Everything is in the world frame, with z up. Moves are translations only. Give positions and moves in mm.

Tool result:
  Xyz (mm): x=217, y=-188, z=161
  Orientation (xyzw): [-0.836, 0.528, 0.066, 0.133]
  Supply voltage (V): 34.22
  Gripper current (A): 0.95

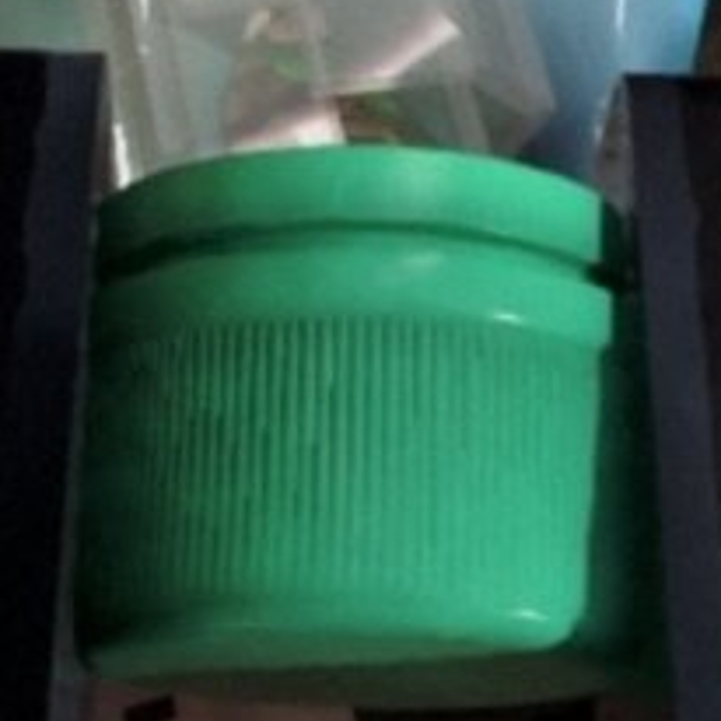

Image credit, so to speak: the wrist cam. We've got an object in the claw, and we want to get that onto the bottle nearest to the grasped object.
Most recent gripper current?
0.95 A
